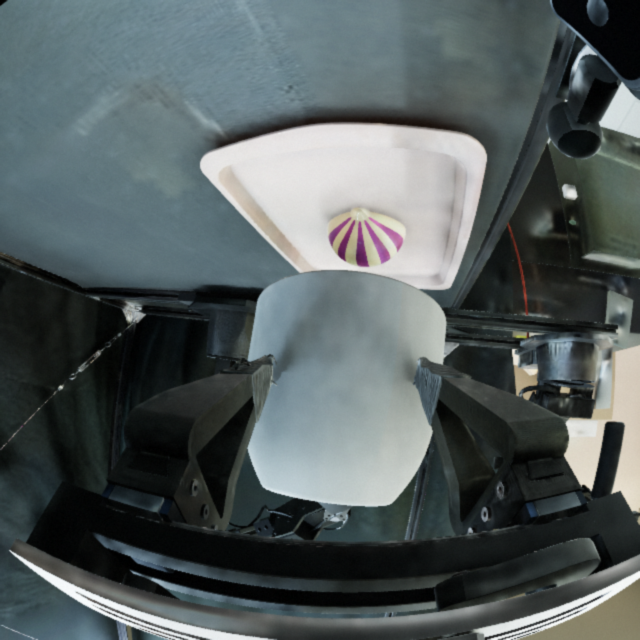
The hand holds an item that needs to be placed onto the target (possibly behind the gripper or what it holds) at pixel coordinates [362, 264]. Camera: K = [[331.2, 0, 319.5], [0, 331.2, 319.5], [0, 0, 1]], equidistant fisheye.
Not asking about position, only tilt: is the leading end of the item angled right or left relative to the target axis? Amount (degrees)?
0°
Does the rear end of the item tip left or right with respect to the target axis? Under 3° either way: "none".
none
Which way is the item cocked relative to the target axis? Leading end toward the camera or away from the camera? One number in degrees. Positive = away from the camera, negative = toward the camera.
15
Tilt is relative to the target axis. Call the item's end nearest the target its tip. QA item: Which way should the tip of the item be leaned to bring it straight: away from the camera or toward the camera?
The tip should be leaned 15° toward the camera.
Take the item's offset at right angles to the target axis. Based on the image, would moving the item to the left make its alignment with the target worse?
Yes
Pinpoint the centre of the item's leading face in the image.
(350, 322)
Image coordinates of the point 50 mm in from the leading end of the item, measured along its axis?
(341, 395)
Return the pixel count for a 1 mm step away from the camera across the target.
0.5
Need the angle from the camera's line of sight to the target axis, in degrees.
69°
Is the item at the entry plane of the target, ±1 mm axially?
no
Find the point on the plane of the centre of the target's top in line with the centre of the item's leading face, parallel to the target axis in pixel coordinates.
(357, 263)
